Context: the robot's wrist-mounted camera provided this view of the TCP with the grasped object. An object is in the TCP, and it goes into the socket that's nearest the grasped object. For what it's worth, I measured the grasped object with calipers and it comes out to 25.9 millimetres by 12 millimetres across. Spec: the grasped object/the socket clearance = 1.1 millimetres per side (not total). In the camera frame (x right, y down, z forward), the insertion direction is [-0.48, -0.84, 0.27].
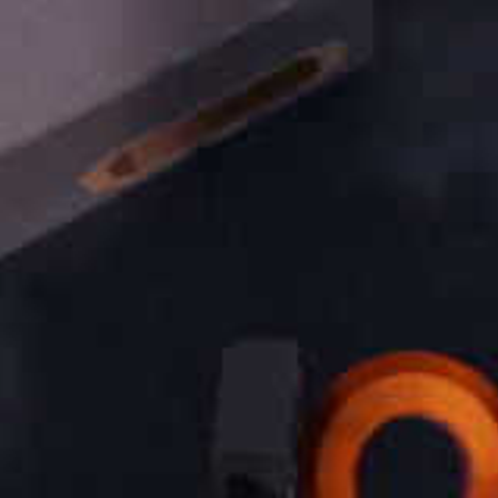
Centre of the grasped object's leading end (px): (355, 367)
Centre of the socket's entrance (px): (216, 117)
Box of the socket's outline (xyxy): [106, 54, 321, 179]
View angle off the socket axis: 77.7 degrees
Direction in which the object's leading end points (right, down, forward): [-0.47, -0.84, 0.27]
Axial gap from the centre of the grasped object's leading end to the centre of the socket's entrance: 32.7 mm
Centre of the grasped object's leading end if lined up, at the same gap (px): (348, 370)
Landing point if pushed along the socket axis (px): (225, 118)

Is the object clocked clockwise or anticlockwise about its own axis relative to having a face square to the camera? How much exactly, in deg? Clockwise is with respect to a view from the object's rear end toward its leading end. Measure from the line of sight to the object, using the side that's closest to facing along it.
Clockwise, 2.1 degrees

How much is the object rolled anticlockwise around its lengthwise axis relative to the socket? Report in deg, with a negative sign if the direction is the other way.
-1.5
